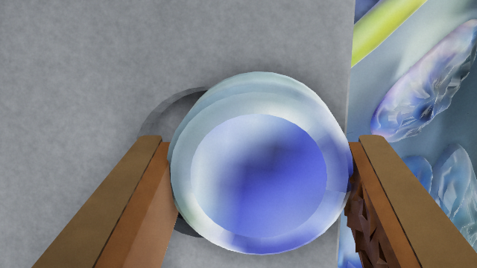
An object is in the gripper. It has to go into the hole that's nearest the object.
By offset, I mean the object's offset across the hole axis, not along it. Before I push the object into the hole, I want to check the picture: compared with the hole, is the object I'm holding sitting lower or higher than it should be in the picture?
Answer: higher

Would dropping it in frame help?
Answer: Yes

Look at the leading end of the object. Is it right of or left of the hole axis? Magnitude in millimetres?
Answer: 11 mm right

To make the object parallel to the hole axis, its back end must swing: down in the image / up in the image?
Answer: Up

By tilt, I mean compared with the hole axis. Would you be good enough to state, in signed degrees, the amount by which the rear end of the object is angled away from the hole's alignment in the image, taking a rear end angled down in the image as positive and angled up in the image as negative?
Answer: +17°

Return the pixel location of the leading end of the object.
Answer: (259, 149)

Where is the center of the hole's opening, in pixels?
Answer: (207, 162)

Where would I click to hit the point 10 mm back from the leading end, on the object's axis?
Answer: (258, 170)

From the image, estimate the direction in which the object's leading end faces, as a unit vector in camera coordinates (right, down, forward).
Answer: [0.07, -0.32, 0.94]

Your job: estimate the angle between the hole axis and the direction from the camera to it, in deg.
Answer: 11

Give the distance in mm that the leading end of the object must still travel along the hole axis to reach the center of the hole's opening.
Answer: Hard to tell when looking along the axis: roughly 3 to 14 mm. A side view would settle it.

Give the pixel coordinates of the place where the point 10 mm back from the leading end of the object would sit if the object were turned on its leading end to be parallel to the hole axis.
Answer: (258, 154)

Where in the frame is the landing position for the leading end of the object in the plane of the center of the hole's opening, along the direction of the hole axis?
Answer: (259, 147)

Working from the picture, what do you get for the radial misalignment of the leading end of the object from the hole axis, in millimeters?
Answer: 12
